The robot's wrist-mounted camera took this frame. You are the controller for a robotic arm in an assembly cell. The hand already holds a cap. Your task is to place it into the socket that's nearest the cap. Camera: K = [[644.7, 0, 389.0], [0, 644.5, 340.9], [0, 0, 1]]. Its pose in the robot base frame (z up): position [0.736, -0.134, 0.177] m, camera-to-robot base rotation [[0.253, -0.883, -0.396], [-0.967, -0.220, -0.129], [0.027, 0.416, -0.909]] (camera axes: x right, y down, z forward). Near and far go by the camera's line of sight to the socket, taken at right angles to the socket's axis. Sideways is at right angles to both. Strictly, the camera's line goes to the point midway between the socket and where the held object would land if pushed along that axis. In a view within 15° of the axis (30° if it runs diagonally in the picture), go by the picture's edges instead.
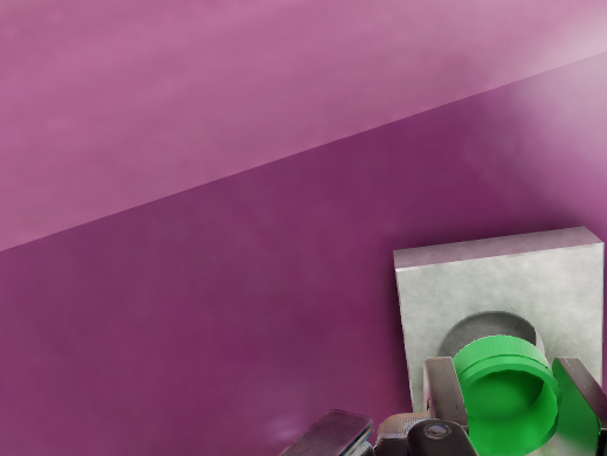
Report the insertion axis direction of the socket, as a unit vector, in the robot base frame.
[0.00, 0.00, -1.00]

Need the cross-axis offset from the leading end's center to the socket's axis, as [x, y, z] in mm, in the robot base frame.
[3.5, 2.3, 0.0]

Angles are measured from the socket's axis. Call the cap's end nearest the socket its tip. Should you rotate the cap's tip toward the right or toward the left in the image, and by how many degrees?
Toward the left, 2°

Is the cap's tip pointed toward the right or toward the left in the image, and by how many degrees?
Toward the right, 2°

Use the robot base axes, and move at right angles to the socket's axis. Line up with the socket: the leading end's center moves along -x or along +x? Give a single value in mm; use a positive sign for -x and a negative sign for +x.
-3.5

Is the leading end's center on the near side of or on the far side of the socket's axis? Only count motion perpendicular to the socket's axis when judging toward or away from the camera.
far side

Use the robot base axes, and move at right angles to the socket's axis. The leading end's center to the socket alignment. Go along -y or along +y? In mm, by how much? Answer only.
+y, 2.3 mm
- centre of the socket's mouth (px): (490, 361)
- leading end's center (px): (495, 378)
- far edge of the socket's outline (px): (506, 405)
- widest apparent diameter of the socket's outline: 110 px
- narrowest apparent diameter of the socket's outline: 96 px
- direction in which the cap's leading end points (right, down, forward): [-0.01, -0.49, 0.87]
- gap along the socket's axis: 2.5 mm
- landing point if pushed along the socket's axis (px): (493, 374)
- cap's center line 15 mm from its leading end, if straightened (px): (505, 406)
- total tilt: 5°
